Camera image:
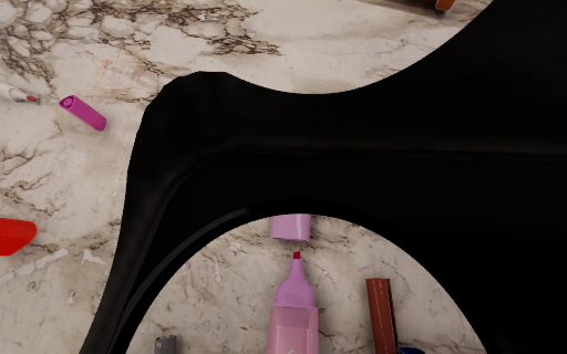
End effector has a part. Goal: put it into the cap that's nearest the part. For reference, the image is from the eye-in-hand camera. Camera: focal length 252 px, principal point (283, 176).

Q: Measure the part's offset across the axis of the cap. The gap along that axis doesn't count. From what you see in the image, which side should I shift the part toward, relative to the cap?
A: The left

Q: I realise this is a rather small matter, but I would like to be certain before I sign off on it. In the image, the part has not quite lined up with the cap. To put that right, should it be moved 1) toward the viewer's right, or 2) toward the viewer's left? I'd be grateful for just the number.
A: 2

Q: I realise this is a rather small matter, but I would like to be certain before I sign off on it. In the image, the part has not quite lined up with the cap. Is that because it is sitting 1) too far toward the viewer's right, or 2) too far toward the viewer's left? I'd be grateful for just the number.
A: 1

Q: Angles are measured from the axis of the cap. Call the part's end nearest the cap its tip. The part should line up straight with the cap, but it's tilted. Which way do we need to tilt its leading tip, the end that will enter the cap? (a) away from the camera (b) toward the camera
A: b
